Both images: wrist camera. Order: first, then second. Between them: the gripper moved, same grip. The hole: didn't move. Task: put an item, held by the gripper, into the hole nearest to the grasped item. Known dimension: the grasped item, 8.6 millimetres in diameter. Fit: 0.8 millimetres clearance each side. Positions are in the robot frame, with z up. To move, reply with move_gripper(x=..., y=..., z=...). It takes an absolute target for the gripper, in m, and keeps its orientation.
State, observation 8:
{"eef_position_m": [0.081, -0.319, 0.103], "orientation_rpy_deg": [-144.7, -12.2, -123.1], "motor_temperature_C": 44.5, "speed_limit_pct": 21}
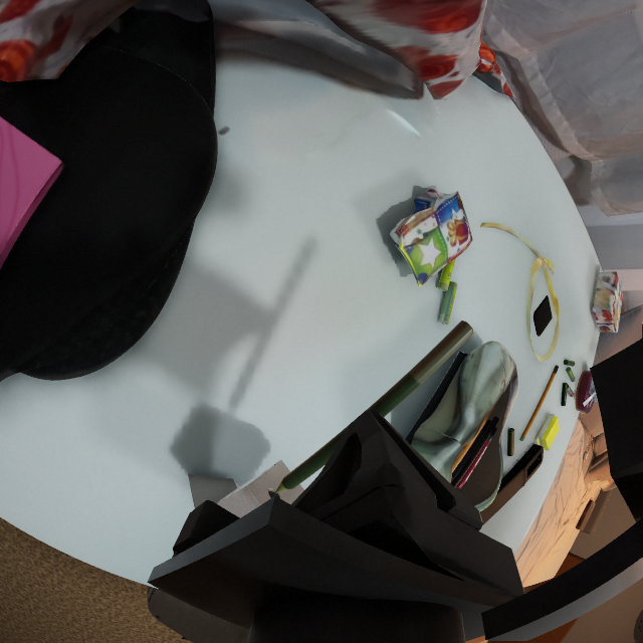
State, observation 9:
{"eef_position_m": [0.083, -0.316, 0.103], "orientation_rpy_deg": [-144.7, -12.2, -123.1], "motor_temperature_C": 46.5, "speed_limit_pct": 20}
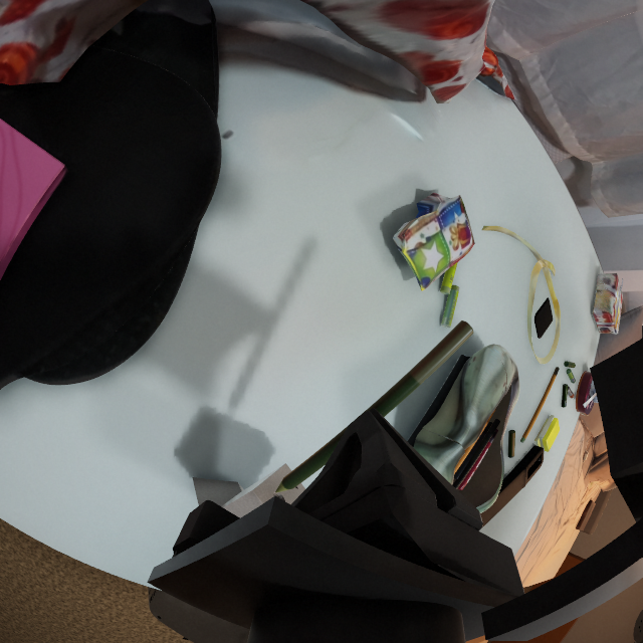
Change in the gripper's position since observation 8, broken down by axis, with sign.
[0.002, 0.003, 0.000]
